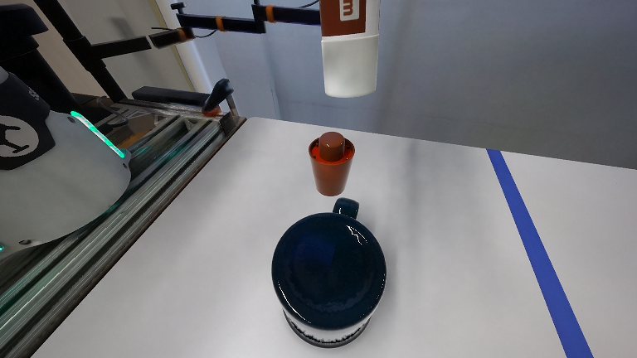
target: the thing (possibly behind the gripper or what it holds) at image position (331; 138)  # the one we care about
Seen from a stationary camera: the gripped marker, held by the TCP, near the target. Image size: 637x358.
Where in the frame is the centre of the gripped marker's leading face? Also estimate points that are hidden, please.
(350, 90)
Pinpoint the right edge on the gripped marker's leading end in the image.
(375, 88)
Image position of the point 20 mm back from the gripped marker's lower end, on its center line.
(349, 20)
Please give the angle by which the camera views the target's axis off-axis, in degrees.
53°
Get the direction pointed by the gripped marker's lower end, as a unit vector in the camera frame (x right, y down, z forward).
[0.10, 0.80, 0.59]
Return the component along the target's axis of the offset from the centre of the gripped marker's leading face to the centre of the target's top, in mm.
15 mm
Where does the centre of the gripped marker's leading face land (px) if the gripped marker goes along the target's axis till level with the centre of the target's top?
(346, 127)
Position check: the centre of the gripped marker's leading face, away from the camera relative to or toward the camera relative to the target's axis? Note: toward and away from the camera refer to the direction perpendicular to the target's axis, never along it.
Away
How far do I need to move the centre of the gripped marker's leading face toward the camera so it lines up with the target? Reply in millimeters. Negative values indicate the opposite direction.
7
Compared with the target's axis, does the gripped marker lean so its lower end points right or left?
Right
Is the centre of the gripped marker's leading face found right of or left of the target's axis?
Right
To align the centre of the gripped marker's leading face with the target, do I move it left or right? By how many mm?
Left, 6 mm
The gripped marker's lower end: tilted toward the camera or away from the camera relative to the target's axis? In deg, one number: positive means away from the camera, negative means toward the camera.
-11
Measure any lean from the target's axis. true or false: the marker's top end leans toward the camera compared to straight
false
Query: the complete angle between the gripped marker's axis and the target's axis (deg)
12°
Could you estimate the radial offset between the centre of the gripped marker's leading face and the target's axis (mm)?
9 mm
